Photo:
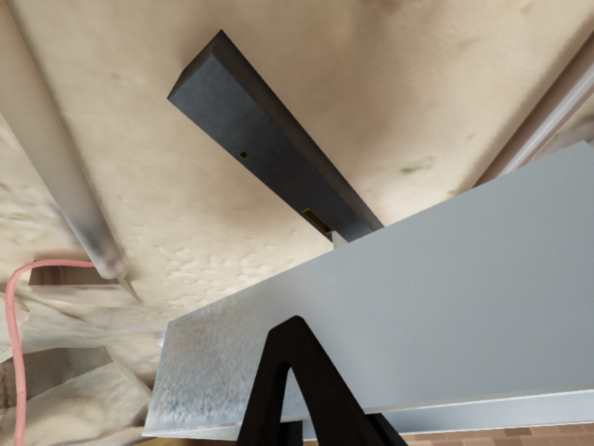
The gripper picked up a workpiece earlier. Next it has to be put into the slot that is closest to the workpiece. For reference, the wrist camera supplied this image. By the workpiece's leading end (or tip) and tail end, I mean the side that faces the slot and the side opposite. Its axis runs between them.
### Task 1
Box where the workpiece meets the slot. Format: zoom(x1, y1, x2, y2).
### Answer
zoom(230, 160, 450, 380)
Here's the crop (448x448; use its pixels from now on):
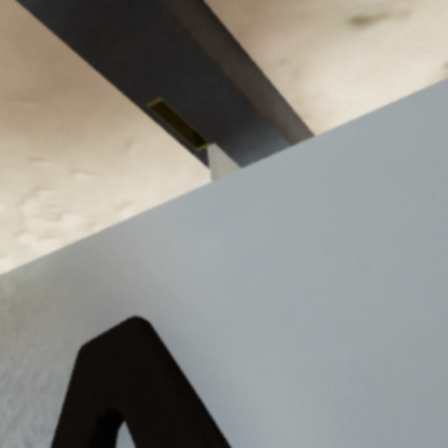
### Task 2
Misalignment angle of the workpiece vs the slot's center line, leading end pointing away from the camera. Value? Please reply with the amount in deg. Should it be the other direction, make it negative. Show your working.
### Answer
If it were straight, the workpiece would be seen about 54° from end-on
It's seen about 54° from end-on
Its tail end leans 54 - 54 = 0°
So: 0
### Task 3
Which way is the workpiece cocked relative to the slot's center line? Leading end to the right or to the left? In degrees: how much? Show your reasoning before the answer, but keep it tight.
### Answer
Leading end at x=231, y=163
50 mm back along its center line: x=259, y=326
If it were straight, that would be at x=262, y=325
The difference has a component of 3.5 px to the left
At about 4.09 px/mm, that's 3.5 / 4.09 = 0.9 mm
Its tail end leans asin(0.9 / 50) = 1° that way, so its leading end points to the right
So: right, 1°
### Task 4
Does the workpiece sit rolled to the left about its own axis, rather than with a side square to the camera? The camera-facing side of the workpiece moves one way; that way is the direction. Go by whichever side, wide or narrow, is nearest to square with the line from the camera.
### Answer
yes
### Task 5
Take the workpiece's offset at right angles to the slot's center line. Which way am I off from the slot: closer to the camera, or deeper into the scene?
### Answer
Deeper into the scene.
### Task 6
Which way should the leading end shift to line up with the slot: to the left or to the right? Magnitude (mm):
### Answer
left, 13.7 mm
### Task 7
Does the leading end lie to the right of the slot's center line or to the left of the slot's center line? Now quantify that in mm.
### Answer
right, 13.7 mm
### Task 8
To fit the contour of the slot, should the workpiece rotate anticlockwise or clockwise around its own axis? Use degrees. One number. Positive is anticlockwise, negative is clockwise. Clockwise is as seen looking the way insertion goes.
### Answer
0
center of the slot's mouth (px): x=180, y=125
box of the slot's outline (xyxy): [149, 100, 208, 148]
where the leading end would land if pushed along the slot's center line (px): x=225, y=132
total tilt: 1°
